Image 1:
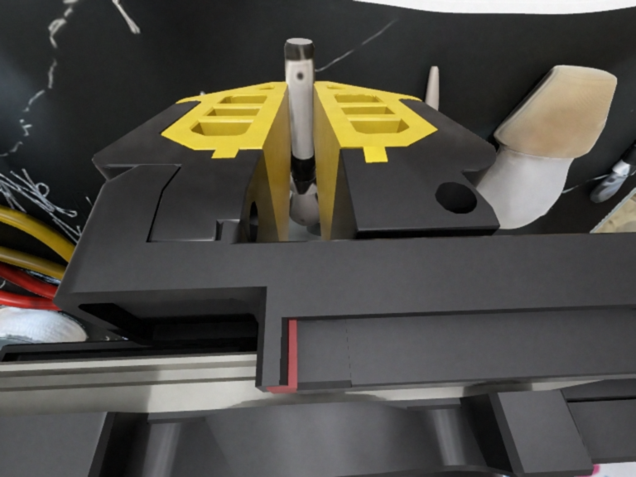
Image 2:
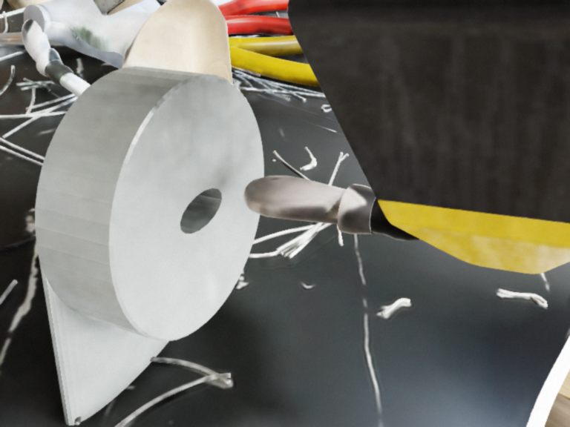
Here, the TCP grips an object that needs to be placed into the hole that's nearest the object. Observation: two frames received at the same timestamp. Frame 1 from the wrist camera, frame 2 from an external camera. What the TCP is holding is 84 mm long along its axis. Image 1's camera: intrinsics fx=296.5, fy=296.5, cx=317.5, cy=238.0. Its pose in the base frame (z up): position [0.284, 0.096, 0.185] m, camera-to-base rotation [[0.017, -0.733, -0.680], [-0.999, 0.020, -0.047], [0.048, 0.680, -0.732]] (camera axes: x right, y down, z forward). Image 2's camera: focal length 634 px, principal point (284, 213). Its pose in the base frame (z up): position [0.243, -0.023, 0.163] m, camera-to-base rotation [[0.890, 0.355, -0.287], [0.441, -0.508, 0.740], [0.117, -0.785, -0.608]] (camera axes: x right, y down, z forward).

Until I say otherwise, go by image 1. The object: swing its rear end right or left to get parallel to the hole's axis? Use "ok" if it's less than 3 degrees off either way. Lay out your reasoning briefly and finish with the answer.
Leading end at (305, 223)
50 mm back along its center line: (304, 142)
If it were straight, that would be at (305, 141)
The difference has a component of 0.9 px left
At about 2.67 px/mm, that's 0.9 / 2.67 = 0.3 mm
Its rear end leans asin(0.3 / 50) = 0° that way
So: ok
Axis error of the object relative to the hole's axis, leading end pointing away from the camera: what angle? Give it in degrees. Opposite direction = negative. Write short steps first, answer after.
If it were straight, the object would be seen about 38° from end-on
It's seen about 37° from end-on
Its rear end leans 38 - 37 = 1° towards the camera, so its leading end points away from the camera
So: 1
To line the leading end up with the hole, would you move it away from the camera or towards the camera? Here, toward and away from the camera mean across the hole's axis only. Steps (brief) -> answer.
Image 1: leading end at (305, 223), hole at (323, 229)
Image 2: leading end at (247, 190), hole at (202, 210)
Let g be the gap along the axis, d the offset away from image 1's camera, and s the offset to the right in image 1
s ≈ -9.4 mm
In image 1 it looks 2.3 mm out along the axis: 0.6 g + 0.8 d + 0.04 s = 2.3
In image 2 it looks 10.1 mm out along the axis: 0.85 g + 0.29 d - 0.43 s = 10.1
Solving: g = 8.0 mm, d = -2.7 mm
So: away
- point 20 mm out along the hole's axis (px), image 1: (325, 204)
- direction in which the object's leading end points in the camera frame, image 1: [-0.02, 0.56, 0.83]
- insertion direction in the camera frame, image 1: [-0.03, 0.58, 0.82]
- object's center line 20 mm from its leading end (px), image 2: (319, 203)
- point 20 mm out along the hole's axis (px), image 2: (273, 226)
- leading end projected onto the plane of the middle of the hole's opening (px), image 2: (220, 185)
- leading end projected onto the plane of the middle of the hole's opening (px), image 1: (306, 232)
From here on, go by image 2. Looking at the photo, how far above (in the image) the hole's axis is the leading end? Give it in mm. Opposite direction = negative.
7.3
